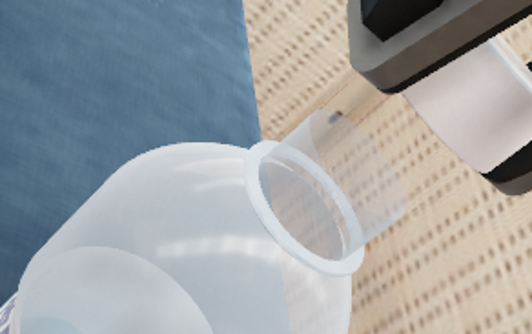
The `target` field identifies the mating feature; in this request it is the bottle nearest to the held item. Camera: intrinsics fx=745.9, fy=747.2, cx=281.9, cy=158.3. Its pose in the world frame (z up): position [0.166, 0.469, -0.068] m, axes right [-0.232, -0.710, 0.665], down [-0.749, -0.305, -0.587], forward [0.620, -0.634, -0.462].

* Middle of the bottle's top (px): (308, 204)
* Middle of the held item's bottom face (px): (432, 103)
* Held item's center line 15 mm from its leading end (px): (502, 46)
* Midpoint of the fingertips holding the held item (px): (460, 81)
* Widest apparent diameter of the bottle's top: 161 px
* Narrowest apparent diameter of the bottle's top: 76 px
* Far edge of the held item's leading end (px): (443, 94)
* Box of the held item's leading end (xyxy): [373, 37, 488, 173]
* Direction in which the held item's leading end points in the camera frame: [-0.70, 0.60, 0.38]
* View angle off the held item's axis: 79.3°
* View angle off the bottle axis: 61.7°
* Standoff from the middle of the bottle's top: 31.6 mm
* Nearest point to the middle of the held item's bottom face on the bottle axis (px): (432, 102)
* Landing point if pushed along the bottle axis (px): (307, 206)
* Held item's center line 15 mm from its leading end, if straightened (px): (501, 46)
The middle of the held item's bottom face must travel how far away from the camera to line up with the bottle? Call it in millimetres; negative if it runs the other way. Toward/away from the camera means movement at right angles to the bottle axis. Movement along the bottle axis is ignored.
0.6
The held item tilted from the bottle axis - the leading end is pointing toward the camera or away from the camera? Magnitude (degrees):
Toward, 5.4°
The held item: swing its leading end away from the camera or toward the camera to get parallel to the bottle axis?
Away
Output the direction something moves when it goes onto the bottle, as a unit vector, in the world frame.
[0.00, 0.00, -1.00]
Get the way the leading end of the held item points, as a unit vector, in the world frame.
[-0.06, 0.08, -1.00]
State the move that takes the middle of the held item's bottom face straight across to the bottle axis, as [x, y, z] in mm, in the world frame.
[0.5, -0.4, 0.0]
